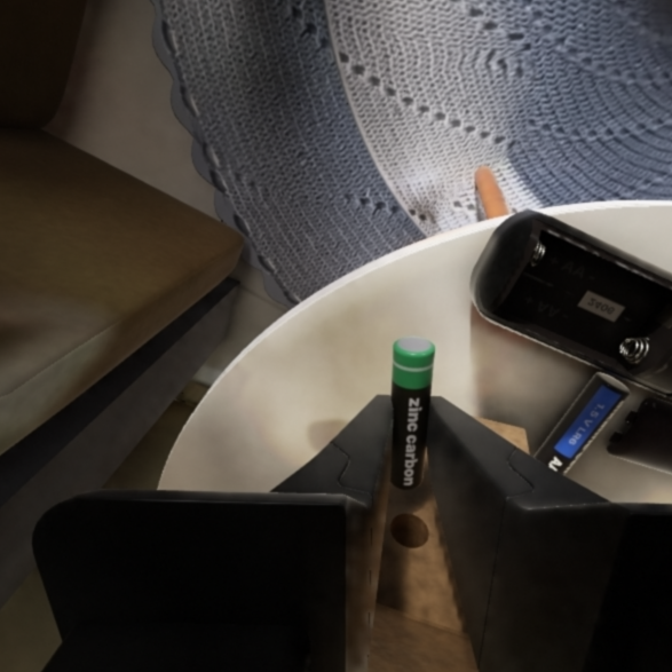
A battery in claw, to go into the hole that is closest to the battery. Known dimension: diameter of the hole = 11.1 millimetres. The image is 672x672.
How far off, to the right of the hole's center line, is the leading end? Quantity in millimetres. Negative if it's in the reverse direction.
-4.4
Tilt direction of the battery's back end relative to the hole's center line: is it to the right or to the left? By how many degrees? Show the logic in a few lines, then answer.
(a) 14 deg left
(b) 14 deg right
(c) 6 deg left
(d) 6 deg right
Leading end at [404, 480]
30 mm back along its center line: [410, 393]
If it were straight, that would be at [423, 394]
The difference has a component of 12.6 px to the left
At about 3.91 px/mm, that's 12.6 / 3.91 = 3.2 mm
Its back end leans asin(3.2 / 30) = 6° that way, so its leading end points to the right
Final answer: c
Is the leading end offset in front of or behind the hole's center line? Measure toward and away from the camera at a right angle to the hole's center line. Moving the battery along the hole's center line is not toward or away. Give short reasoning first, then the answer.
Leading end at [404, 480], hole at [409, 530]
Gap along the axis ≈ 10.6 mm
Pushed straight in, it lands at [399, 505]
Its miss has a component of 19.9 px away from the viewer
Scale that way ≈ 2.8 px/mm
Offset = 19.9 / 2.8 = 7.1 mm
Final answer: Behind
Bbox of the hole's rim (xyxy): [390, 513, 428, 548]
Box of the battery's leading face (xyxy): [387, 467, 422, 493]
